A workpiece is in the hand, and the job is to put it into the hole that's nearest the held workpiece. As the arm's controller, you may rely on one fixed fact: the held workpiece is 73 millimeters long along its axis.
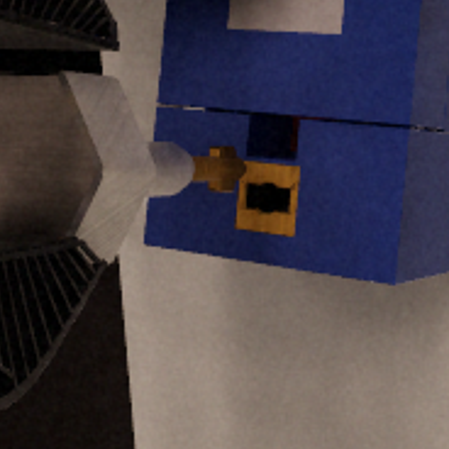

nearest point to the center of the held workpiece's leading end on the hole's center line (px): (246, 198)
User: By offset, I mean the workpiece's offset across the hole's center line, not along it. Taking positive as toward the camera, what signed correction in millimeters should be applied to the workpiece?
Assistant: +1.4 mm
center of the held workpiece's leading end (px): (242, 168)
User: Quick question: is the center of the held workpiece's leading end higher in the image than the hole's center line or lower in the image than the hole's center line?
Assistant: higher
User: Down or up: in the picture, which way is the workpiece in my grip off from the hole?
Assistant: up
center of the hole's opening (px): (267, 197)
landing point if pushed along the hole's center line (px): (262, 168)
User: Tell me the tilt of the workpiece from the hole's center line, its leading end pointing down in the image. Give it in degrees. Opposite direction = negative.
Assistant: -1
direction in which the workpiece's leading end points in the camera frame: [0.42, 0.03, 0.91]
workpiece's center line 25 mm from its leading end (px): (178, 168)
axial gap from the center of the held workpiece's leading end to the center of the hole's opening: 9.3 mm
